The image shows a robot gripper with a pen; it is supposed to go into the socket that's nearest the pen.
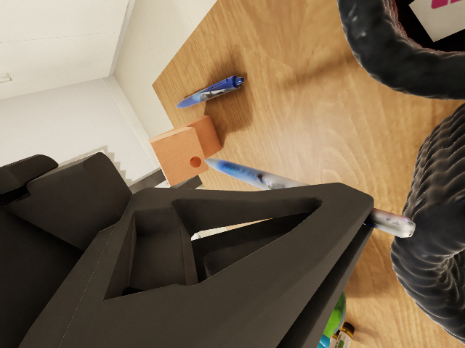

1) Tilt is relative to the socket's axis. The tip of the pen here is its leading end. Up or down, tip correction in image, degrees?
Up 1.7°
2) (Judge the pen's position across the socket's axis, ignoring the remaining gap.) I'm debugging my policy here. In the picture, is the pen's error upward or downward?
Upward
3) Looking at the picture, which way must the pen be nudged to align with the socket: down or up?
Down
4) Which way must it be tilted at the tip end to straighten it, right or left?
right
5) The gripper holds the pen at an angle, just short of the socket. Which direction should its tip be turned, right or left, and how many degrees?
Right, 5.4 degrees
